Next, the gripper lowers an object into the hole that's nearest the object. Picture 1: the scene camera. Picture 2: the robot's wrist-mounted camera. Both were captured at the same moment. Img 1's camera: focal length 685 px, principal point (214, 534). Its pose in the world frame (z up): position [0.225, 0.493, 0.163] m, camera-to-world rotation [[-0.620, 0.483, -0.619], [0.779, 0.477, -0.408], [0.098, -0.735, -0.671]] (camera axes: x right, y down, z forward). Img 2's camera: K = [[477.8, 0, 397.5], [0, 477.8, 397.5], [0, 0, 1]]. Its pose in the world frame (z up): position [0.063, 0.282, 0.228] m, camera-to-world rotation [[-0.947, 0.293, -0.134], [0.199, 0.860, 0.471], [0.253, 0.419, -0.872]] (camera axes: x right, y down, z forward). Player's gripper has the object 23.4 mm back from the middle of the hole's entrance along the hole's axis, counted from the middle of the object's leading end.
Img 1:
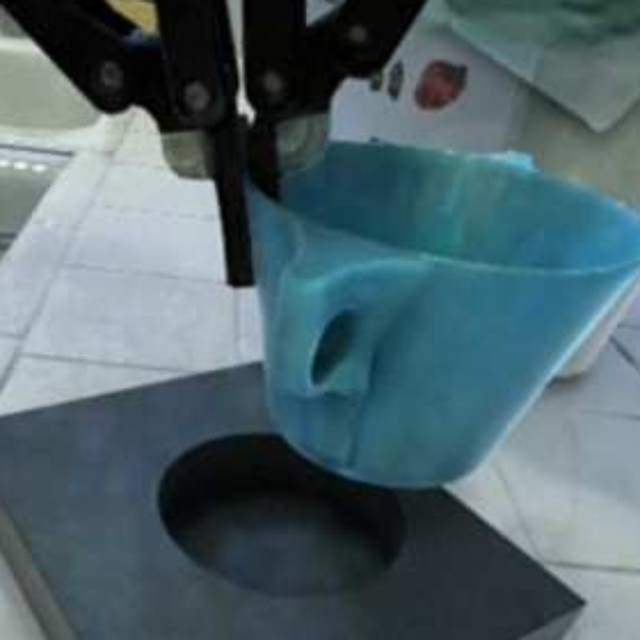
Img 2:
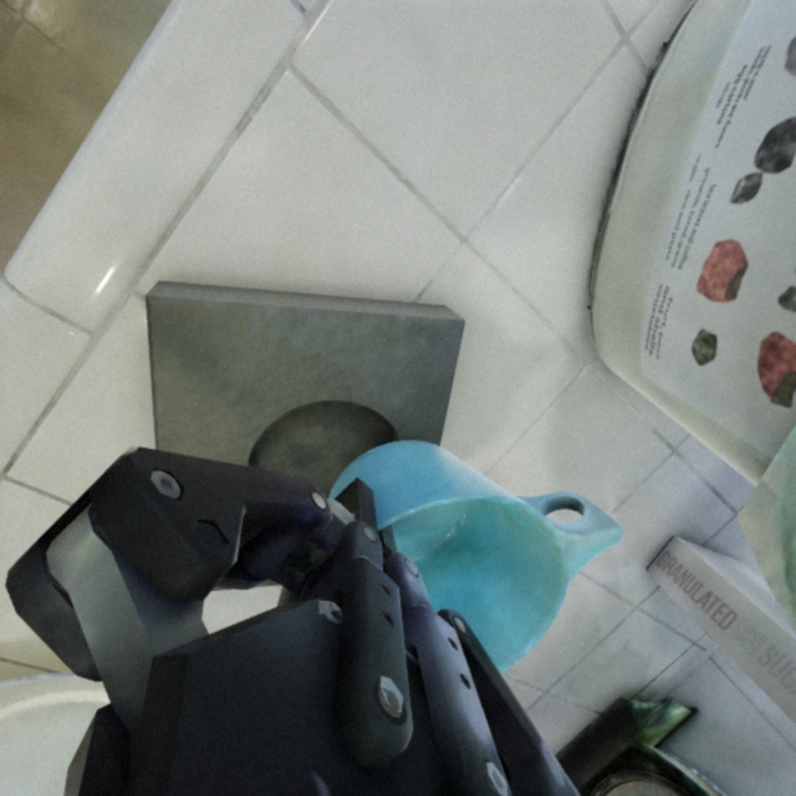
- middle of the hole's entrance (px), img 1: (282, 503)
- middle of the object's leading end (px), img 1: (376, 423)
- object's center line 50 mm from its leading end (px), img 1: (425, 259)
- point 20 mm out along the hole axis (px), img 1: (293, 451)
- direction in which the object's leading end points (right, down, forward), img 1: [-0.10, 0.74, 0.67]
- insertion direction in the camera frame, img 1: [-0.10, 0.73, 0.67]
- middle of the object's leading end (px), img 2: (397, 501)
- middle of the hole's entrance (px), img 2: (329, 471)
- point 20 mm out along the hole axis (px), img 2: (334, 495)
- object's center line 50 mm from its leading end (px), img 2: (431, 580)
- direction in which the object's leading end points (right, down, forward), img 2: [-0.26, -0.42, 0.87]
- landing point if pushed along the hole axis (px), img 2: (386, 473)
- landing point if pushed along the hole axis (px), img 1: (358, 483)

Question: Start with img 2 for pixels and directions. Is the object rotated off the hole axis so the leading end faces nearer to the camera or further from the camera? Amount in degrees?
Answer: 0°

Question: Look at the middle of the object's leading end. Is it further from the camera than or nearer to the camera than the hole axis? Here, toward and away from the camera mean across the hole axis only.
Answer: further

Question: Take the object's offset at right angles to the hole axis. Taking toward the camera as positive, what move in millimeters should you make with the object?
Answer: 12.5 mm
